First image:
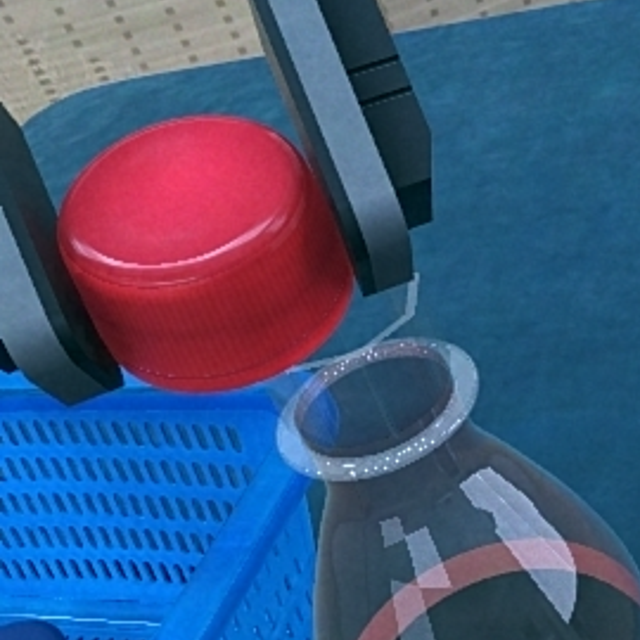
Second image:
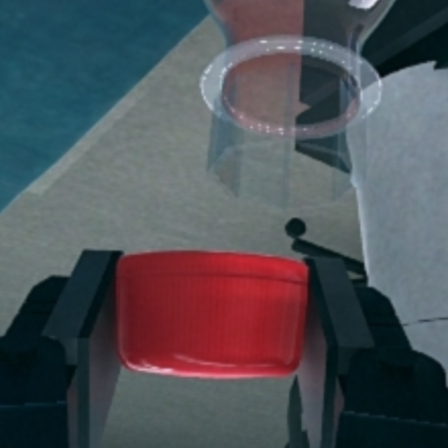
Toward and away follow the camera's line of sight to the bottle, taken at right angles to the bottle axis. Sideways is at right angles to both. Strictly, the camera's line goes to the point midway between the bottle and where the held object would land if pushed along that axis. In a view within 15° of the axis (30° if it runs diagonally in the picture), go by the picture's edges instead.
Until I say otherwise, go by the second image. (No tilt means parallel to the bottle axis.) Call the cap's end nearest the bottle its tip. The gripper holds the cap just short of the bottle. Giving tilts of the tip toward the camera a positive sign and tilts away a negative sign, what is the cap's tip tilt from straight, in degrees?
+15.4°
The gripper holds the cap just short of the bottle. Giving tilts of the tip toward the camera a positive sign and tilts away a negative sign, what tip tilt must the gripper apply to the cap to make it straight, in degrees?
-15.4°
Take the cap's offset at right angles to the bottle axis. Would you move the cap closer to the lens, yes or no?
Yes
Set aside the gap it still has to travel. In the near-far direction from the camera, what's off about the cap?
It's too far from the camera.
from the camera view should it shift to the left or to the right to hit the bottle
to the right
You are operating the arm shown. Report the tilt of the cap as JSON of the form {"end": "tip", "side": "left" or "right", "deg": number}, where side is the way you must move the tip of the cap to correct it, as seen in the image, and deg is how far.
{"end": "tip", "side": "right", "deg": 2.8}
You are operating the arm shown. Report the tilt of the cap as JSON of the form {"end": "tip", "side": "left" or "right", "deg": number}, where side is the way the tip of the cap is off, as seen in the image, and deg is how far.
{"end": "tip", "side": "left", "deg": 2.8}
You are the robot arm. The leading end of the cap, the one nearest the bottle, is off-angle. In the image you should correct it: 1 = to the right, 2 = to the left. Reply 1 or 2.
1
